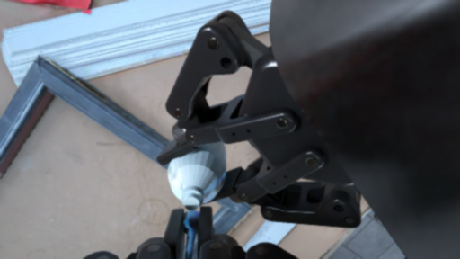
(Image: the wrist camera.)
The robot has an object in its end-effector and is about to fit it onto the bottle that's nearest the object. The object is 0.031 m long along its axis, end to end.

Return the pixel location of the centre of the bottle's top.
(191, 203)
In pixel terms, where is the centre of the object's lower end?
(192, 220)
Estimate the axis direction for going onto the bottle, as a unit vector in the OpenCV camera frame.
[-0.05, -0.34, 0.94]
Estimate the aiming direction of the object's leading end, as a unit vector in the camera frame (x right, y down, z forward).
[-0.05, -0.27, 0.96]
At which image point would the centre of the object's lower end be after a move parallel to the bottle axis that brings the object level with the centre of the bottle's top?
(192, 217)
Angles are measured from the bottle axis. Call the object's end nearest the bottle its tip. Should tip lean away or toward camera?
toward
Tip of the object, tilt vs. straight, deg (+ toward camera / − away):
-4°
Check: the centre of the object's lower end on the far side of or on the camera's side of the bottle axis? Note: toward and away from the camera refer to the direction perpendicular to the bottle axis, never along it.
Far side
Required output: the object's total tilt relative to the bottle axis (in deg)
4
